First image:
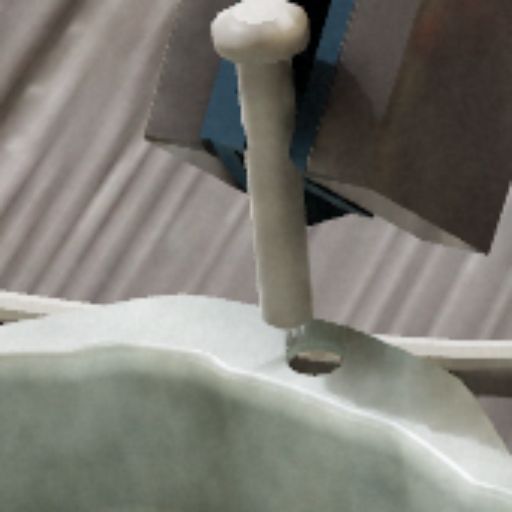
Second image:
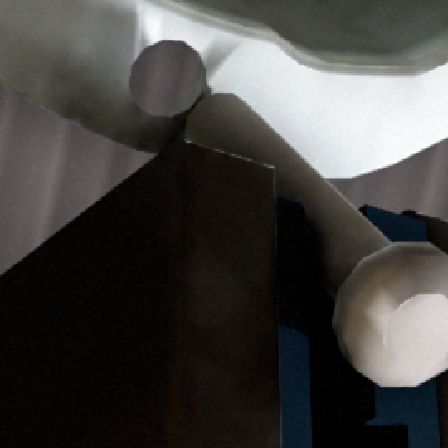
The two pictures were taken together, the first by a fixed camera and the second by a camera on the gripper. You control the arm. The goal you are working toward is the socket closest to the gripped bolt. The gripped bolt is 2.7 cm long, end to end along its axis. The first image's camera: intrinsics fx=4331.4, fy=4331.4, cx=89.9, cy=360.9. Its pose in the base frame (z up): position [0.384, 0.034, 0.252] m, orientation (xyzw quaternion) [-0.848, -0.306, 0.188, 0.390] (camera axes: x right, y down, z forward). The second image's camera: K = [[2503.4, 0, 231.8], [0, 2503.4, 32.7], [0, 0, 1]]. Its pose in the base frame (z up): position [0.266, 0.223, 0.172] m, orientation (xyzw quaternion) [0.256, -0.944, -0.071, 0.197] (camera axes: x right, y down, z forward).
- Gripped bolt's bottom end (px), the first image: (288, 320)
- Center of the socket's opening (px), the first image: (315, 357)
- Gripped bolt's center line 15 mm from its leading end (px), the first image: (272, 154)
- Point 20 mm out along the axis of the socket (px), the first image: (303, 151)
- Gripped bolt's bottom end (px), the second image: (214, 121)
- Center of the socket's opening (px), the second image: (167, 78)
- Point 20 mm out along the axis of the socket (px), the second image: (289, 176)
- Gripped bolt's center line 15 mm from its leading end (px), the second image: (318, 226)
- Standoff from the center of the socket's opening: 2 mm
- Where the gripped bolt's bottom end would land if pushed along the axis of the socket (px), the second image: (205, 113)
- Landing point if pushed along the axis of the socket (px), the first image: (289, 337)
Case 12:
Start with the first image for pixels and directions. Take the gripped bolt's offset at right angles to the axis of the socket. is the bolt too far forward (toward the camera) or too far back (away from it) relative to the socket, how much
too far back, 3 mm
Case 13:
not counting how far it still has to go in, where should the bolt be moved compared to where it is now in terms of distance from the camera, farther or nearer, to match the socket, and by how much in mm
nearer, 3 mm
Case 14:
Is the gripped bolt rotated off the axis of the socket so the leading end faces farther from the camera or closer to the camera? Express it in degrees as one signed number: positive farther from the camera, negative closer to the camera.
-7
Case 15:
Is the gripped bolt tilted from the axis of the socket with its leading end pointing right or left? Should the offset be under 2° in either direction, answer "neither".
neither
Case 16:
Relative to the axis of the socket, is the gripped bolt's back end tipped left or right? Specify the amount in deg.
1° left
